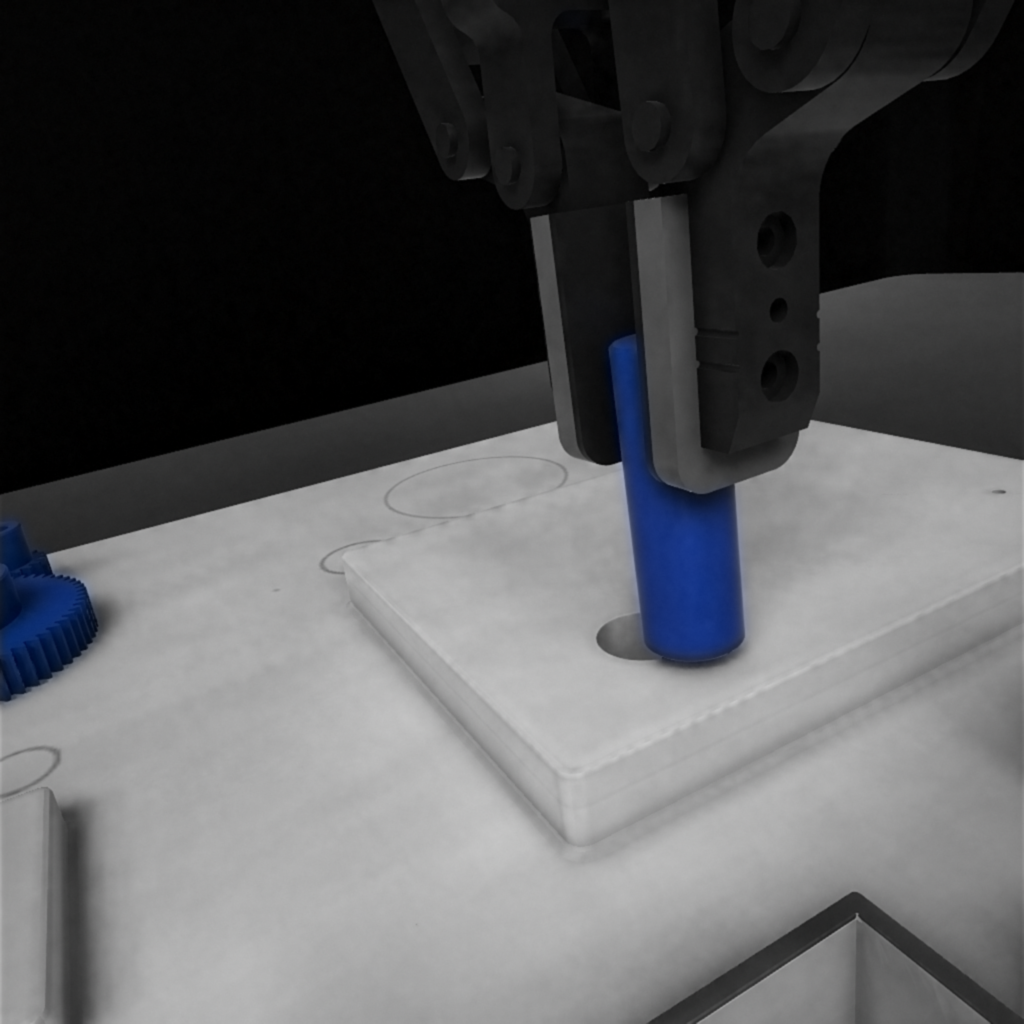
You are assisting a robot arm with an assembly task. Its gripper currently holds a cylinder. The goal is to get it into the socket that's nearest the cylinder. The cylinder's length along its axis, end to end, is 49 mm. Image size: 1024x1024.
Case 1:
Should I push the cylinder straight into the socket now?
Not yet. Move the cylinder 8.0 mm left and 6.8 mm farther from the camera. Then push it straight in.

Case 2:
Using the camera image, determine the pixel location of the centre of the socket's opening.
(645, 634)

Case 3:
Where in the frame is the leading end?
(693, 636)

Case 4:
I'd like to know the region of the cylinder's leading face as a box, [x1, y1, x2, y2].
[643, 612, 745, 663]

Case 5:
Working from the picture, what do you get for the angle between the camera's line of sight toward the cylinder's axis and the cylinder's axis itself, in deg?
60

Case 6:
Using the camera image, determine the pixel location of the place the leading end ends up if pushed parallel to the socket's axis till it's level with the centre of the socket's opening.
(694, 652)
